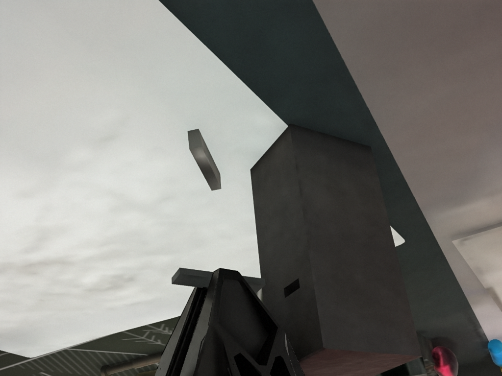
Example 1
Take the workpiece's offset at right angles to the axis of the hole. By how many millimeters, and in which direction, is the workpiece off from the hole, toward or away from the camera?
5.9 mm away from the camera
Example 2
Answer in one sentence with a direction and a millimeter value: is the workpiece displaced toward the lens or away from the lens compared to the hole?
It is displaced 5.9 mm away from the lens.
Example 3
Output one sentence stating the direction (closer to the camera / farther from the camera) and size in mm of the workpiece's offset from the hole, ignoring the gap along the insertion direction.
The workpiece is 5.9 mm farther from the camera.
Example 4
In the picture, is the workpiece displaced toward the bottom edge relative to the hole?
Yes
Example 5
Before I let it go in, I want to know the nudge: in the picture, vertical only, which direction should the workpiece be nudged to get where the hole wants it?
Up
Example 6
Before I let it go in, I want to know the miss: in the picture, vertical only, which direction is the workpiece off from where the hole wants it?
Down
